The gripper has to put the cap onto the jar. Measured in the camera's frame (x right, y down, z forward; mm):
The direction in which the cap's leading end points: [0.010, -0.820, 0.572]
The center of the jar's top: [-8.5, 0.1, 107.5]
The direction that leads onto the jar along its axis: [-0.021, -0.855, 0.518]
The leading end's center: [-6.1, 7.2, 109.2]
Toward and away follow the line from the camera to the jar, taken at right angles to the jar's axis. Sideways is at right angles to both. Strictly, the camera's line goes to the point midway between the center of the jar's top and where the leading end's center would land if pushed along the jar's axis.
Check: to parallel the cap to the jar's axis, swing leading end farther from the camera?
no
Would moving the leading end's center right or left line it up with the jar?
left
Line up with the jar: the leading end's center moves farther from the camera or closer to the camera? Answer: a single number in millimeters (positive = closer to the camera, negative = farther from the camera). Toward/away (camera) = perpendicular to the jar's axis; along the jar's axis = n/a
+5.0
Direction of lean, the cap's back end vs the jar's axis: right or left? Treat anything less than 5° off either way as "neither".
neither
